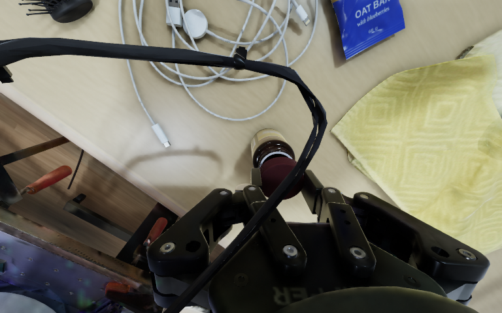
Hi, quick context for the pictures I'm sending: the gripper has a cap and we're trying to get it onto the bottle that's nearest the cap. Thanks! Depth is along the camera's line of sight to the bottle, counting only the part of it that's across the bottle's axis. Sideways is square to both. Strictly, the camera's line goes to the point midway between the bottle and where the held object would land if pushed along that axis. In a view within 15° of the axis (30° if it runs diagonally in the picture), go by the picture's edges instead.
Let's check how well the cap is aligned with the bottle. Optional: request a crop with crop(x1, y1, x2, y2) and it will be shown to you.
crop(230, 130, 330, 230)
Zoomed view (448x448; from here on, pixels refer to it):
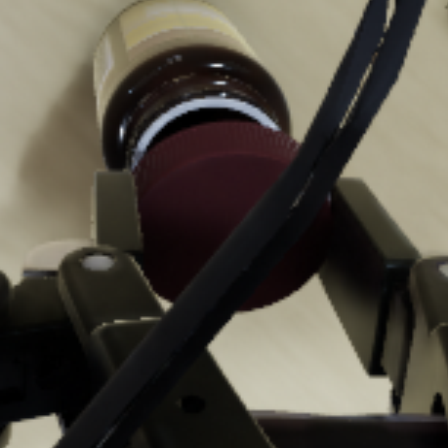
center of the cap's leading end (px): (222, 205)
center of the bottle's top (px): (211, 174)
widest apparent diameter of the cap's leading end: 205 px
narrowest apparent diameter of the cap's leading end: 160 px
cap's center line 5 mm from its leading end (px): (225, 221)
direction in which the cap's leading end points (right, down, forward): [0.00, -0.53, 0.85]
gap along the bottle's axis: 15.3 mm
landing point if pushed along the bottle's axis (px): (210, 175)
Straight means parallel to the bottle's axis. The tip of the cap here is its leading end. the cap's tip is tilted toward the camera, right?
yes
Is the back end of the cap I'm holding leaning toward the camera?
No.
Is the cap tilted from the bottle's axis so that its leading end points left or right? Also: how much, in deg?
6 degrees right
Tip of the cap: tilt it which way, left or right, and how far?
6° to the left
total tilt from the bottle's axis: 12 degrees
